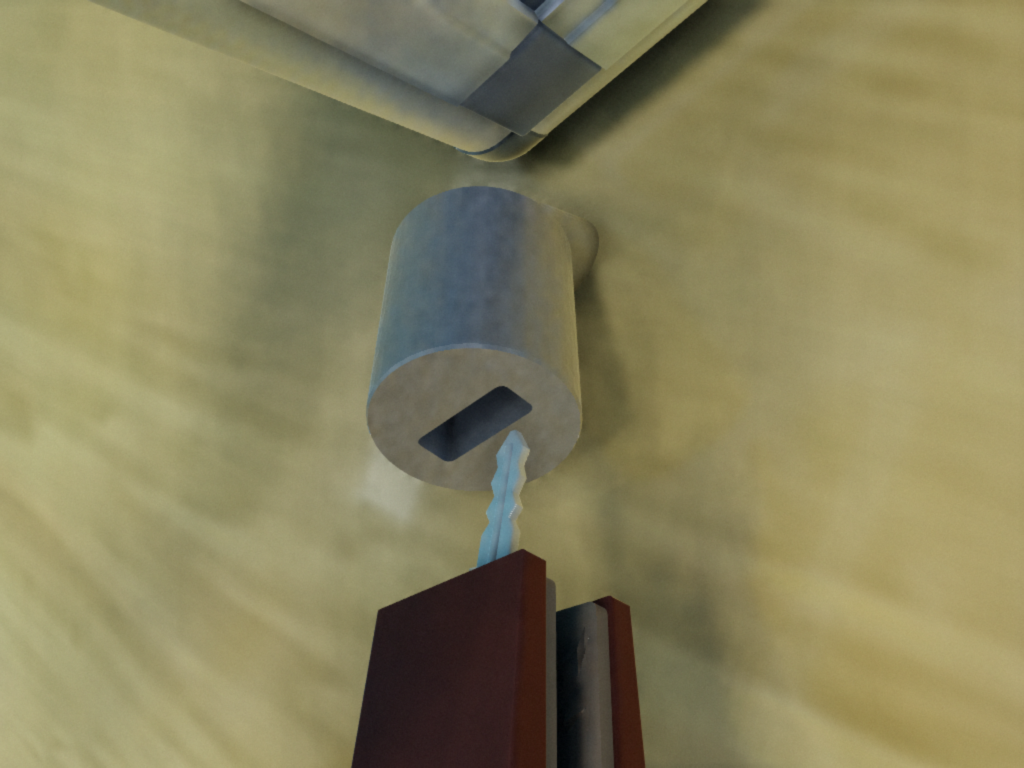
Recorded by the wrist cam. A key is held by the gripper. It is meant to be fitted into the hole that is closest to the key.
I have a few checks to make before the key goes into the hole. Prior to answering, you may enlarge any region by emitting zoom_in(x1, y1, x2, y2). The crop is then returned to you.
zoom_in(350, 230, 780, 660)
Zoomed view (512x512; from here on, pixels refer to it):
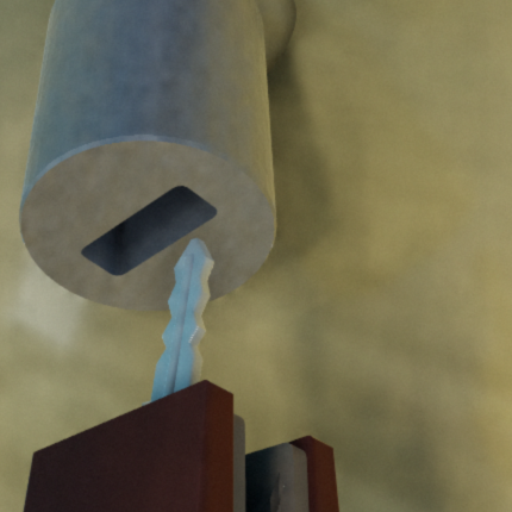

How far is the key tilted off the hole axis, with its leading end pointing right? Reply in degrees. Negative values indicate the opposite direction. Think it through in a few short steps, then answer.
Leading end at [197, 240]
10 mm back along its center line: [185, 325]
If it were straight, that would be at [197, 314]
The difference has a component of 12.2 px left
At about 9.77 px/mm, that's 12.2 / 9.77 = 1.2 mm
Its tail end leans asin(1.2 / 10) = 7° that way, so its leading end points right
Answer: 7

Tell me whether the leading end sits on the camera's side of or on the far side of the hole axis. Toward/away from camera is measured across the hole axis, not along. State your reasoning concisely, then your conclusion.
Leading end at [197, 240], hole at [147, 232]
Gap along the axis ≈ 8.7 mm
Pushed straight in, it lands at [197, 183]
Its miss has a component of 50.5 px towards the camera
Scale that way ≈ 5.91 px/mm
Offset = 50.5 / 5.91 = 8.5 mm
Answer: Camera's side

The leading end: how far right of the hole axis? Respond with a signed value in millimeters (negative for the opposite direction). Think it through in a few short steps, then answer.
Leading end at [197, 240], hole at [147, 232]
Gap along the axis ≈ 8.7 mm
Pushed straight in, it lands at [197, 183]
Its miss has a component of 48.8 px right
Scale that way ≈ 8.63 px/mm
Offset = 48.8 / 8.63 = 5.7 mm
Answer: 5.7

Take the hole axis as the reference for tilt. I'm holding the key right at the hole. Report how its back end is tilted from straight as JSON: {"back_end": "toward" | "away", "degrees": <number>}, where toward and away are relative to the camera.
{"back_end": "away", "degrees": 13}

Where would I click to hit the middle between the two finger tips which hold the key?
[180, 458]

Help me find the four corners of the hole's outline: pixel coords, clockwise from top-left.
[77, 252], [181, 182], [221, 212], [117, 278]

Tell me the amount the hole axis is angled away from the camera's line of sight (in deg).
48

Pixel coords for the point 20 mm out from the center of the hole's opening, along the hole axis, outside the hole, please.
[141, 373]

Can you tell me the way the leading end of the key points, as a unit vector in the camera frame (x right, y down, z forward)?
[0.13, -0.85, 0.52]

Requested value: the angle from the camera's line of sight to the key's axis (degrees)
62

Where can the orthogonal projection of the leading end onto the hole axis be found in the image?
[145, 289]
